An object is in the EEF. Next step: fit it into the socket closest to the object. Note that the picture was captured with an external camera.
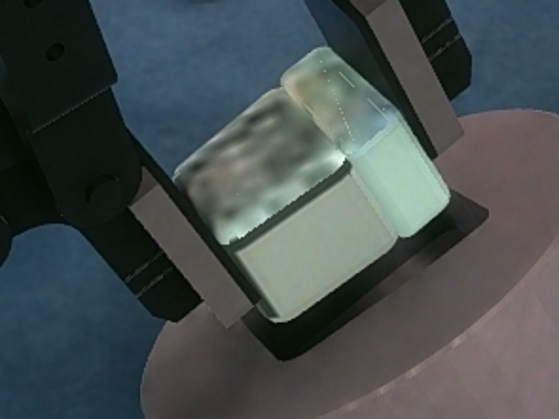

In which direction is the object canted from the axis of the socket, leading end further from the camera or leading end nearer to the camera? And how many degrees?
18° further
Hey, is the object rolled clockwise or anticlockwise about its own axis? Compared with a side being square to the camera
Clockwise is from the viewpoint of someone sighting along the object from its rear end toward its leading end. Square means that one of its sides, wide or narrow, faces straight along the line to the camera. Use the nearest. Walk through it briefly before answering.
Across its leading end, its midline runs from [251, 297] to [419, 164]
Square to the camera, that would run from [248, 292] to [423, 168]
So it's rolled about 5° anticlockwise
=> Anticlockwise
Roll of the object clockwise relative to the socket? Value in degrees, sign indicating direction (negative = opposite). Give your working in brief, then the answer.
Across its leading end, its midline runs from [251, 297] to [419, 164]
Matched to the socket, that would run from [254, 300] to [416, 161]
So it's rolled about 3° clockwise
=> 3
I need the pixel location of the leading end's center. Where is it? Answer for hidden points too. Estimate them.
[335, 230]
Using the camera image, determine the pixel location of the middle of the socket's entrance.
[357, 266]
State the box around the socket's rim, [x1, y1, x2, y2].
[242, 173, 488, 358]
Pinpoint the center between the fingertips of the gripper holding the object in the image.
[297, 173]
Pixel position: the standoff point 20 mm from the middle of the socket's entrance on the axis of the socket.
[289, 162]
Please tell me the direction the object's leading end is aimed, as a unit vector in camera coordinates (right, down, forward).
[0.45, 0.62, 0.64]
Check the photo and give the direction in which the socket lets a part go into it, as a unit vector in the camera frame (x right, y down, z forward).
[0.51, 0.77, 0.38]
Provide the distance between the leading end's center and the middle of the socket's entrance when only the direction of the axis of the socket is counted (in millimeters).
6.8
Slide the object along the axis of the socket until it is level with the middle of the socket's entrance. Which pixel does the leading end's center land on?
[358, 265]
